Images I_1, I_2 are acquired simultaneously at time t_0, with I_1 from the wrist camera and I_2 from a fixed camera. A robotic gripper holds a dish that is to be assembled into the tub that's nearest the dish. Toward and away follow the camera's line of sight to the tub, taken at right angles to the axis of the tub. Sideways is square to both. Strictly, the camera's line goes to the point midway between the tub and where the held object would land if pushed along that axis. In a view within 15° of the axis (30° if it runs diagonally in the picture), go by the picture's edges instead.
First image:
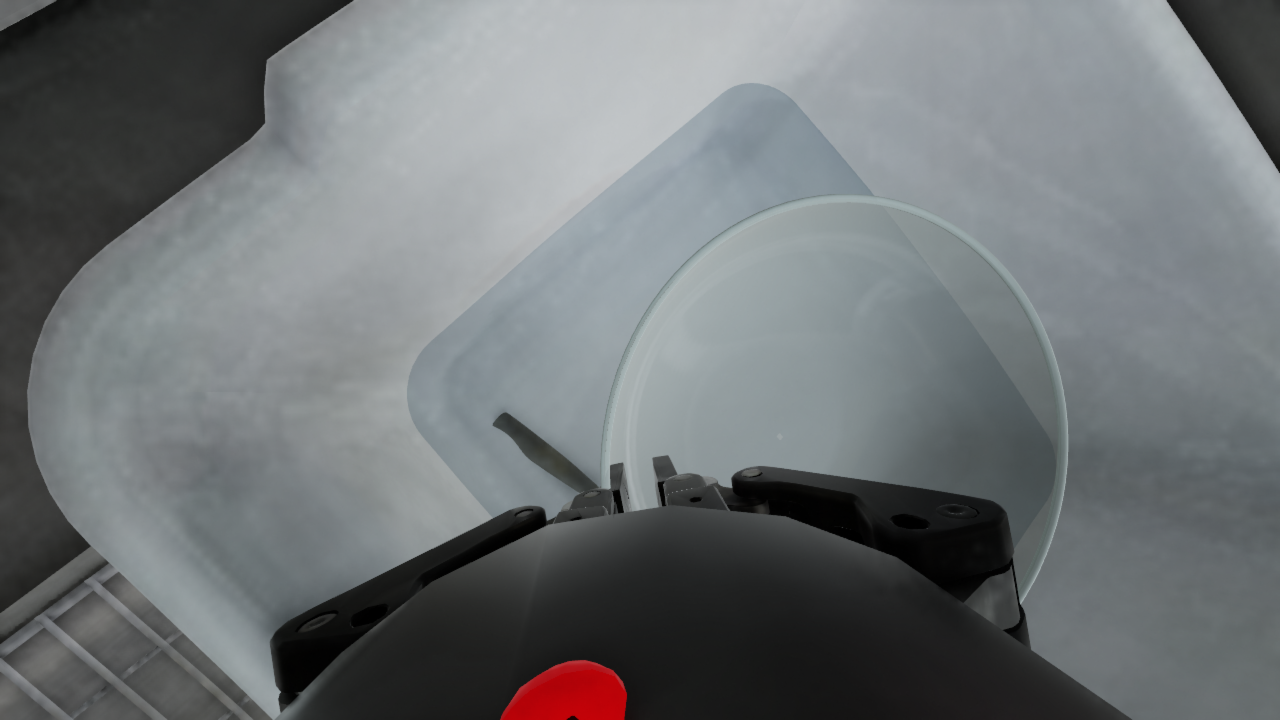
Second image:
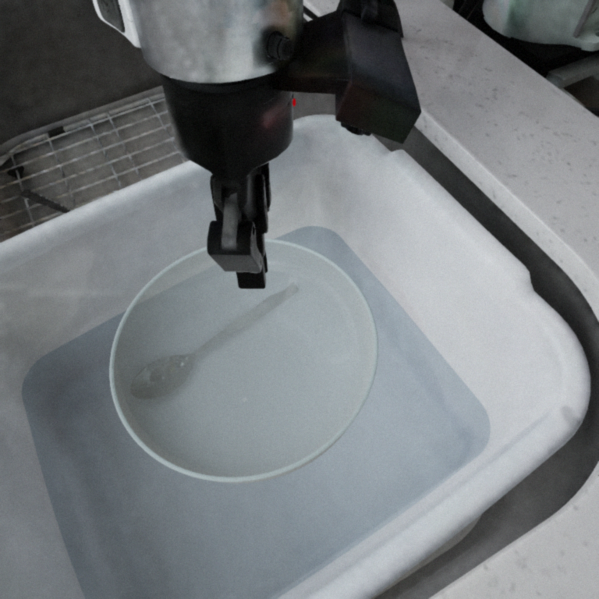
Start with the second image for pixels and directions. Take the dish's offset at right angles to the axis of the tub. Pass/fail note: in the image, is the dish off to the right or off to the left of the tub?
Off to the right
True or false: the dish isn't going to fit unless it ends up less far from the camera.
True
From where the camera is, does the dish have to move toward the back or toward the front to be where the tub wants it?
front
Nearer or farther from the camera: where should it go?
nearer
